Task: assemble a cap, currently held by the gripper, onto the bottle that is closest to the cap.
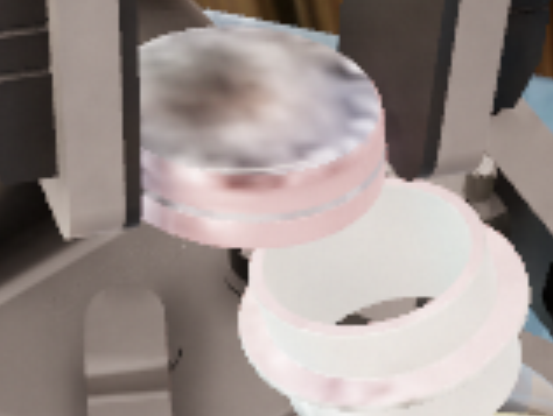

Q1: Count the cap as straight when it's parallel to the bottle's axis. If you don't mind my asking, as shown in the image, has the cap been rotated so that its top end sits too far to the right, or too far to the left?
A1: Its top end sits 16° too far to the right.
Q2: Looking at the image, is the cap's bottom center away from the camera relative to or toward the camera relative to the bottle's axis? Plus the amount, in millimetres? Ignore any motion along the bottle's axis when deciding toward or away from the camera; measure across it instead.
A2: Away, 3.6 mm
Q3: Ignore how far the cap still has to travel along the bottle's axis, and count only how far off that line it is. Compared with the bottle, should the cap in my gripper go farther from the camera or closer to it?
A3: It should go closer to the camera.
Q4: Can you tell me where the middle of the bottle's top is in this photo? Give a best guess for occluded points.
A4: x=365, y=250
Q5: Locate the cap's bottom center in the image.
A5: x=243, y=162
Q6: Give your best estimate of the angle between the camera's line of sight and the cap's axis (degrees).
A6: 55°
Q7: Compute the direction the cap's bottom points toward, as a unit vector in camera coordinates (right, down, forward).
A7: [-0.06, 0.78, 0.62]
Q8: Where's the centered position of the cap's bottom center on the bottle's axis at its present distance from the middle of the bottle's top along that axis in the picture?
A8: x=344, y=159
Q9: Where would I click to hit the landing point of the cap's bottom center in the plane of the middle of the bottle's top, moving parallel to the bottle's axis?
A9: x=269, y=252
